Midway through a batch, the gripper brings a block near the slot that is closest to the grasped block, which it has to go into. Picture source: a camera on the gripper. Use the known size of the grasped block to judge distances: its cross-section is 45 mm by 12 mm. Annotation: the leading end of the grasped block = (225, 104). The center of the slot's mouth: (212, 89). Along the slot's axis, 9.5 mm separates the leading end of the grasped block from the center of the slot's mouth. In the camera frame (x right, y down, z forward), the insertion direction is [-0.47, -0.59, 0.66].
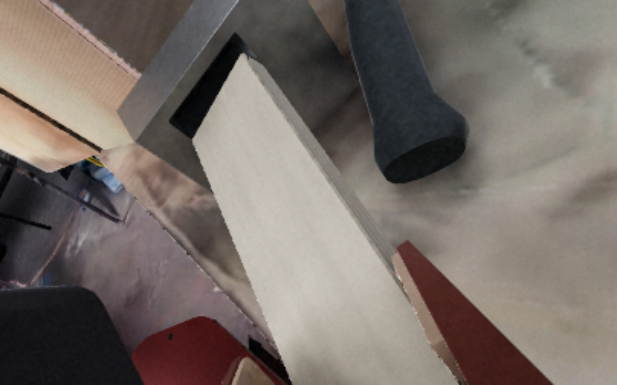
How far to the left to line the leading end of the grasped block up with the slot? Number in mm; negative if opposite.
+2.1

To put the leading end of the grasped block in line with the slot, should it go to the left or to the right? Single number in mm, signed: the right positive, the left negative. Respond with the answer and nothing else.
-2.1

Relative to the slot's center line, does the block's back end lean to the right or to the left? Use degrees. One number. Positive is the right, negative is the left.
-6

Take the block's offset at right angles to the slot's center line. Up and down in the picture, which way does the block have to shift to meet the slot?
Up

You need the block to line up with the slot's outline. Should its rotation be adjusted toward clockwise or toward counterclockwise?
It should be adjusted toward clockwise.

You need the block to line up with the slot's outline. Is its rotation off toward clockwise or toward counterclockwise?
It's off toward counterclockwise.

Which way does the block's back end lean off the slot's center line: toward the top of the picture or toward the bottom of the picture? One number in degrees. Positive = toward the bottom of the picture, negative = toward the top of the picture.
+12

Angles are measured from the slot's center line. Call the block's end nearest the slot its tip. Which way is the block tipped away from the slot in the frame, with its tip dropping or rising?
rising

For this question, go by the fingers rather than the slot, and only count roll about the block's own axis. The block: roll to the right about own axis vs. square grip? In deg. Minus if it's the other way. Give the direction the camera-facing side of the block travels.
-16

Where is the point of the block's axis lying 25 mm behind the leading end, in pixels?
(243, 137)

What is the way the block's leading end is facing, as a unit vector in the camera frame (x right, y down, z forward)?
[-0.36, -0.76, 0.54]

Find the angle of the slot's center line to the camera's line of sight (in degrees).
25 deg

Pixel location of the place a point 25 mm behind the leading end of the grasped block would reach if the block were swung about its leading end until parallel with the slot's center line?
(249, 124)

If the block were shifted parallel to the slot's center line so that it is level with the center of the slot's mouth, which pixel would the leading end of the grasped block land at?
(218, 98)
